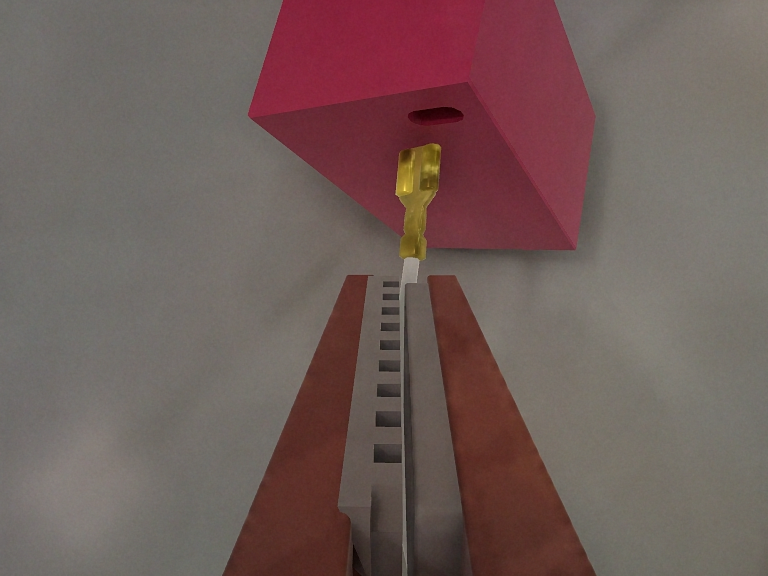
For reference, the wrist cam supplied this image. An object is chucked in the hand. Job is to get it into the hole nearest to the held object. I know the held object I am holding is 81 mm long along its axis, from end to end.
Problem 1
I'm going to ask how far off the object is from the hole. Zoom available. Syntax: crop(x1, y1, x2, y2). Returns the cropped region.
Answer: crop(300, 30, 540, 270)
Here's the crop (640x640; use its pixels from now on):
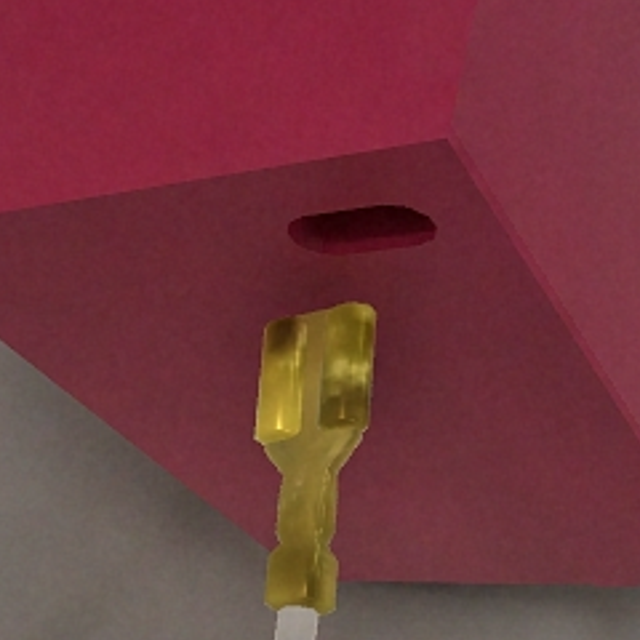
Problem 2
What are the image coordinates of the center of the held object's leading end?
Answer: [319, 310]
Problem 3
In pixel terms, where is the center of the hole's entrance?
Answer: [360, 231]
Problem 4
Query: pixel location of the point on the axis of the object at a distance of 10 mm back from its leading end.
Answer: [314, 469]
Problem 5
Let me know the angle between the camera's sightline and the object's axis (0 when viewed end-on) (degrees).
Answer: 61
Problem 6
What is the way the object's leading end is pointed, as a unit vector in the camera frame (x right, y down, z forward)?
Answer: [0.05, -0.97, 0.24]
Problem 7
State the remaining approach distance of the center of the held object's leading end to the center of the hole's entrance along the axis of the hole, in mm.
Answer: 2 mm
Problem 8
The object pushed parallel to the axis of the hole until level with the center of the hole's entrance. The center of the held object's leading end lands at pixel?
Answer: [324, 286]
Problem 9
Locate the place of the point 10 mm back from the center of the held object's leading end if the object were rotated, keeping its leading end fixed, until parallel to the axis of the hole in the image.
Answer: [284, 466]
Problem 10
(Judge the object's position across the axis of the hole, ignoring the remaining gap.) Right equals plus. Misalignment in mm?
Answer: -1 mm
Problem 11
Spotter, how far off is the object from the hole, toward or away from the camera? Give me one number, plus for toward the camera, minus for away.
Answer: -7 mm
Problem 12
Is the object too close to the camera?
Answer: No.
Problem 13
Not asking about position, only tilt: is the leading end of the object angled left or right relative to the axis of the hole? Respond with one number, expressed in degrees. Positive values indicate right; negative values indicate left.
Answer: -10
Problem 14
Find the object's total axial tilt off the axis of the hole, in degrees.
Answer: 10
